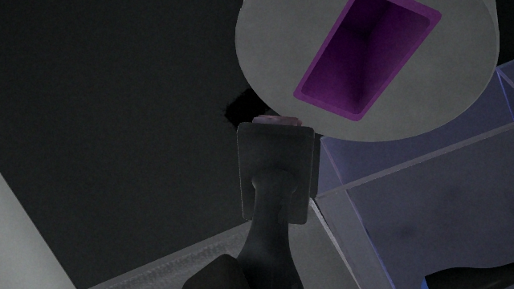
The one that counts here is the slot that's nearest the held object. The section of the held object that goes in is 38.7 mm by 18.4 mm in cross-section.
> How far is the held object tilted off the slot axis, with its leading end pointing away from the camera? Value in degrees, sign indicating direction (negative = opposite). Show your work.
Leading end at (277, 157)
30 mm back along its center line: (266, 255)
If it were straight, that would be at (255, 255)
The difference has a component of 1.7 px towards the camera
At about 1.98 px/mm, that's 1.7 / 1.98 = 0.9 mm
Its rear end leans asin(0.9 / 30) = 2° that way, so its leading end points away from the camera
Final answer: 2
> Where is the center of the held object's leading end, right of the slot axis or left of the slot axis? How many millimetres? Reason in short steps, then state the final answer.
Leading end at (277, 157), slot at (359, 59)
Gap along the axis ≈ 23.6 mm
Pushed straight in, it lands at (291, 96)
Its miss has a component of 60.0 px left
Scale that way ≈ 3.56 px/mm
Offset = 60.0 / 3.56 = 16.9 mm
Final answer: Left, 16.9 mm
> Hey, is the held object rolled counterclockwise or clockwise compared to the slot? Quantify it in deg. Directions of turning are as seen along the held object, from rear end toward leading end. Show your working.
Across its leading end, its midline runs from (254, 156) to (300, 159)
Matched to the slot, that would run from (256, 151) to (299, 164)
So it's rolled about 20° counterclockwise
Final answer: Counterclockwise, 20°
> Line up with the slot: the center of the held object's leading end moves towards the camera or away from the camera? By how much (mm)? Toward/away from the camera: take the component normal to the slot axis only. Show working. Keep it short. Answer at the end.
Leading end at (277, 157), slot at (359, 59)
Gap along the axis ≈ 23.6 mm
Pushed straight in, it lands at (291, 96)
Its miss has a component of 47.4 px away from the camera
Scale that way ≈ 2.58 px/mm
Offset = 47.4 / 2.58 = 18.4 mm
Final answer: Towards, 18.4 mm
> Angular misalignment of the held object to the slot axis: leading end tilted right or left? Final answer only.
Left
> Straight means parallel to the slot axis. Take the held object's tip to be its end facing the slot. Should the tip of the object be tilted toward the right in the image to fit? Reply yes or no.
yes
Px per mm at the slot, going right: 3.8
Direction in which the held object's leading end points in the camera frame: [0.12, -0.75, 0.65]
